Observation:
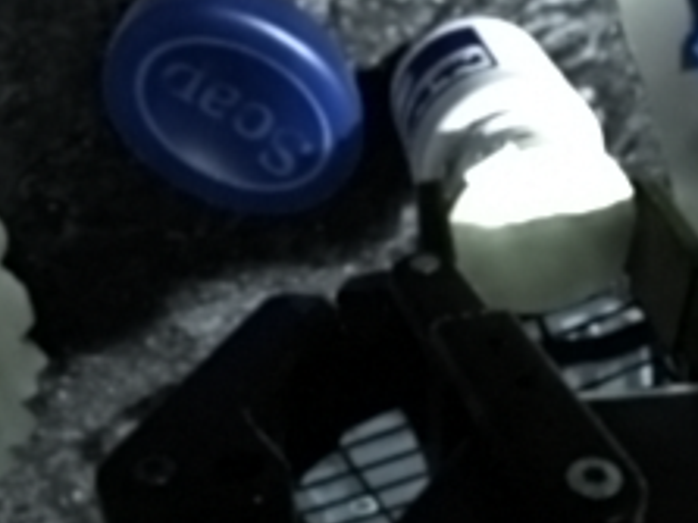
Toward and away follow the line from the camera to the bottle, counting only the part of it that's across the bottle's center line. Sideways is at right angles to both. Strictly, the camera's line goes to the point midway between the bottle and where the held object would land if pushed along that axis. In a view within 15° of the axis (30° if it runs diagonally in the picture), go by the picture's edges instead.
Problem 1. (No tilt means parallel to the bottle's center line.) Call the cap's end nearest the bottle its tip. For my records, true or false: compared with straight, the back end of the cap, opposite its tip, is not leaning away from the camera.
True
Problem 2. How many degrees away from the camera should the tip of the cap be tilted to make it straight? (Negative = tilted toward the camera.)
-5°
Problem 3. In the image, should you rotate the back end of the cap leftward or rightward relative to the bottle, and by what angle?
Rightward, 6°
